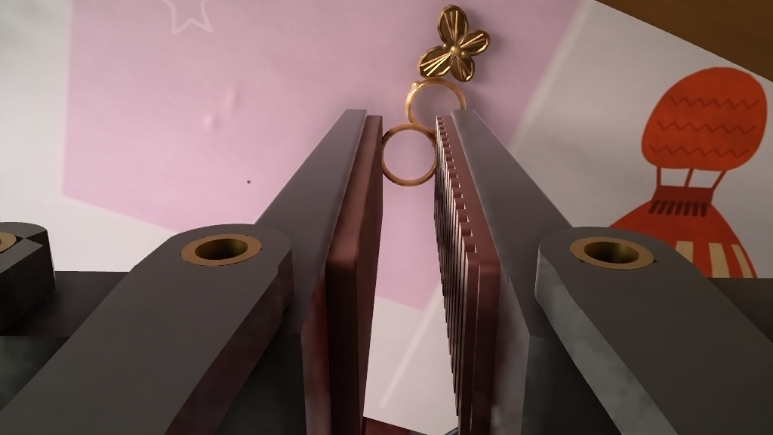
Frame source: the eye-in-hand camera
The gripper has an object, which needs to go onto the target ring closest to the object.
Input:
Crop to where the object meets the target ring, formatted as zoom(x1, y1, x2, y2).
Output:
zoom(340, 30, 500, 190)
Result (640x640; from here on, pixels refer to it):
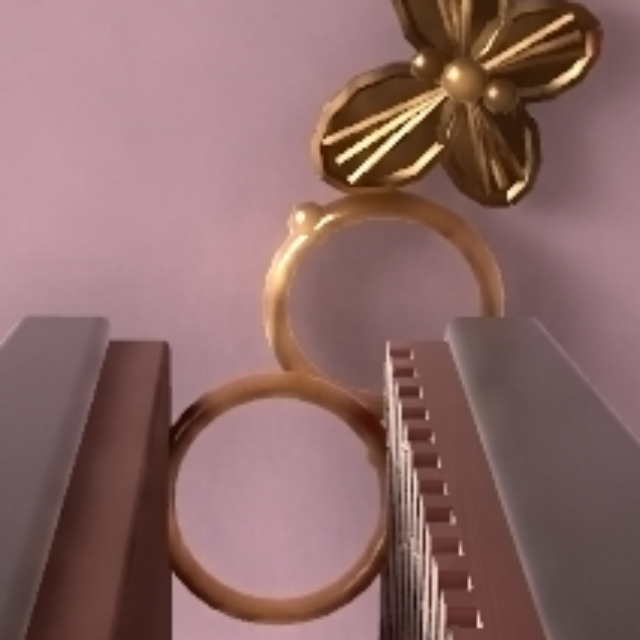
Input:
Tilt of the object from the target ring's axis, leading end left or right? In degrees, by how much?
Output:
left, 2.5°
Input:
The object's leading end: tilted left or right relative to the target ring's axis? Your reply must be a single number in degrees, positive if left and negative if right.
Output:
2.5
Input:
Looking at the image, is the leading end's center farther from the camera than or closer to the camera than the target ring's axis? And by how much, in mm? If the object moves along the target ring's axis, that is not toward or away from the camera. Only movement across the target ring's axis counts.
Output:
farther, 5 mm
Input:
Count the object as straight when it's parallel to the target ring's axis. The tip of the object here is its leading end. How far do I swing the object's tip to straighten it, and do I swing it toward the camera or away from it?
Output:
15.7°, toward the camera
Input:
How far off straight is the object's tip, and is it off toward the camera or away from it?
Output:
15.7°, away from the camera
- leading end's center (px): x=283, y=492
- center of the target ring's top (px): x=376, y=311
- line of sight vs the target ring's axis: 22.8°
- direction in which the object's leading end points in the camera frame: [0.03, -0.30, 0.95]
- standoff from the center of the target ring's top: 11 mm
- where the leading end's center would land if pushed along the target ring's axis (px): x=294, y=398
